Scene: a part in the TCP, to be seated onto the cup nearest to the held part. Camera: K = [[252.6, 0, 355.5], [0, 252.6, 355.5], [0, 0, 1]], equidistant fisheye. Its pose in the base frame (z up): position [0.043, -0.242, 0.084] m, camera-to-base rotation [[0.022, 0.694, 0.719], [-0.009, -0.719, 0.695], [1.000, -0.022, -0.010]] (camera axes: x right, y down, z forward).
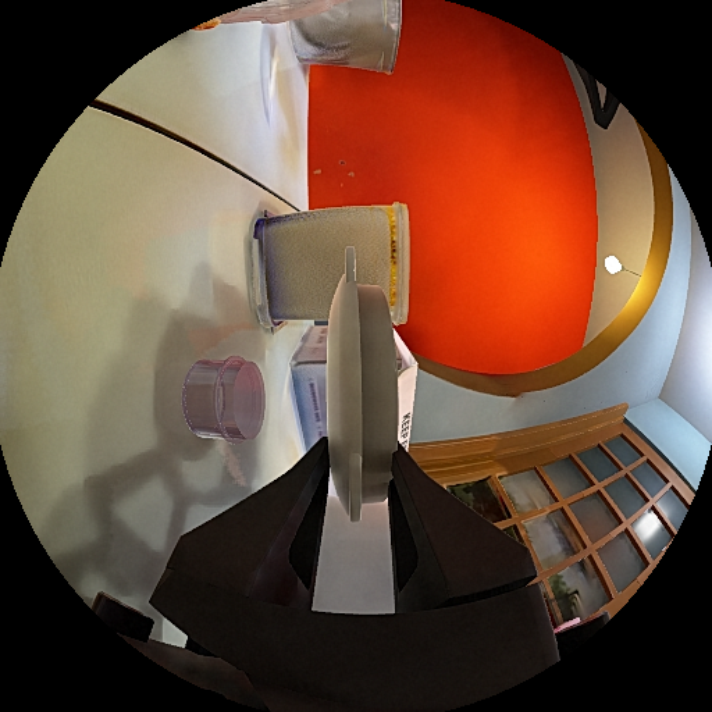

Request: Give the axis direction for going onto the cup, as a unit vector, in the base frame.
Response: [0.00, 0.00, -1.00]
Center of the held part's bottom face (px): [332, 394]
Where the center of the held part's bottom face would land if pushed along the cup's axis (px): [269, 394]
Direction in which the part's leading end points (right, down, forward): [-1.00, 0.01, -0.05]
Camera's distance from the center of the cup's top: 13.2 cm
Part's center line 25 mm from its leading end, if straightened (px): [375, 393]
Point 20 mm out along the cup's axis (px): [288, 401]
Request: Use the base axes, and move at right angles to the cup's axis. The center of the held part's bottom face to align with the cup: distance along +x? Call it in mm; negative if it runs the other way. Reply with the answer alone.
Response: -20.3
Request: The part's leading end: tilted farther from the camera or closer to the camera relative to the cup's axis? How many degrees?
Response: Closer, 3°
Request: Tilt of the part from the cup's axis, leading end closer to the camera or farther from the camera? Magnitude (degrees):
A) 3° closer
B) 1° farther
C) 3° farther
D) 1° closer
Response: A
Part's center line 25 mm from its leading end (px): [374, 393]
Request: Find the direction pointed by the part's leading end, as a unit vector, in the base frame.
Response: [-0.05, -0.03, -1.00]
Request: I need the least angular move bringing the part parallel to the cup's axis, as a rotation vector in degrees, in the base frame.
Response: [2, -3, 0]
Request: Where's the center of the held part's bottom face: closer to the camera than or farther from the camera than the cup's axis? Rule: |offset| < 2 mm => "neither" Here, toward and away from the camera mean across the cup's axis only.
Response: Farther
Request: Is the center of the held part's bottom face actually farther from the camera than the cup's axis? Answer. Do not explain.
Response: Yes
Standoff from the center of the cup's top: 38.9 mm
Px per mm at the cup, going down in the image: 2.0
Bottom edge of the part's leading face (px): [334, 483]
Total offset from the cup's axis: 27.3 mm
